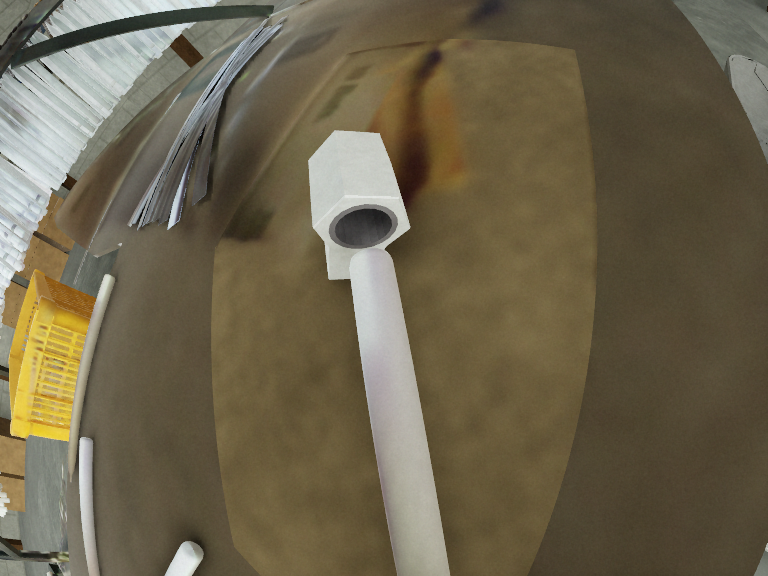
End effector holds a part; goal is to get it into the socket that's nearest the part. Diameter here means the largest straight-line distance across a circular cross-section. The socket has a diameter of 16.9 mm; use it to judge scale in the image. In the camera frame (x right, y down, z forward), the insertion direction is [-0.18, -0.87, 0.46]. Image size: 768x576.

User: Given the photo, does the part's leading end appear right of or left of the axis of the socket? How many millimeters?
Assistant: 0 mm
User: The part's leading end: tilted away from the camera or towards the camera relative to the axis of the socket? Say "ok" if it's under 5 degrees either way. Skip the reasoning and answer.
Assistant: ok
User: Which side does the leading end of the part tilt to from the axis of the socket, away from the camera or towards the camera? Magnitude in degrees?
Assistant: Away, 2 degrees
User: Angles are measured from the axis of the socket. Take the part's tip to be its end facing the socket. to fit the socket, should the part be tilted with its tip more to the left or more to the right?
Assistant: left
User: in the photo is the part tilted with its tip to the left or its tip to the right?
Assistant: right
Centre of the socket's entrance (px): [363, 228]
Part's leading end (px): [370, 258]
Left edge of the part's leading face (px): [349, 261]
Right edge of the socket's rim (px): [392, 222]
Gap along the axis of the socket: 11 mm
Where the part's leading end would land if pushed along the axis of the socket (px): [364, 226]
